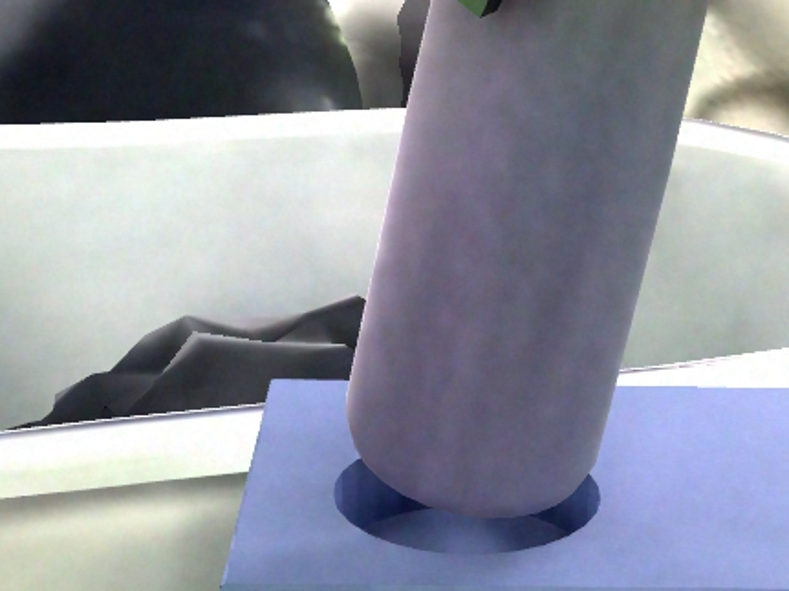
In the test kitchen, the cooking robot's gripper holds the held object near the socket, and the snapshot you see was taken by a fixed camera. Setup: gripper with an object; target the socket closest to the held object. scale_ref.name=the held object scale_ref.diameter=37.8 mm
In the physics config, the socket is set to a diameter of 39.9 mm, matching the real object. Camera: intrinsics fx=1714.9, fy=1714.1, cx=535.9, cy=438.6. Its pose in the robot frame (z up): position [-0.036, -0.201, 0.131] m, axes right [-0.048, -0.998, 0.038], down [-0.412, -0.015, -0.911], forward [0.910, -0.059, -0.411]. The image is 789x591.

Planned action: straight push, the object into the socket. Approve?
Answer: No. Swing the object's top 9° left and 13° to the far side, pivoting on its lower end. Then guide it straight in.
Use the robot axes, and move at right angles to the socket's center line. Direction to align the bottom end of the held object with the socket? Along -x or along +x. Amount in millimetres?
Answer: 0.1 mm +x
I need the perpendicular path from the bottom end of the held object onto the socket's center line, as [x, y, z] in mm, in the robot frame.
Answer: [0.1, 0.1, 0.0]
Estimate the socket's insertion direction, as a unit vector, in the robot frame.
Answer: [0.00, 0.00, -1.00]
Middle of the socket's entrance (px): (467, 491)
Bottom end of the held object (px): (469, 441)
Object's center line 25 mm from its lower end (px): (501, 301)
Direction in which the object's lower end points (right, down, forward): [-0.20, 0.78, 0.59]
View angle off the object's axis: 53°
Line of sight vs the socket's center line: 64°
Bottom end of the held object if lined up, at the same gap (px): (468, 441)
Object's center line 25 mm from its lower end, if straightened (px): (473, 281)
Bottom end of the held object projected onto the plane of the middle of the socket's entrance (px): (468, 491)
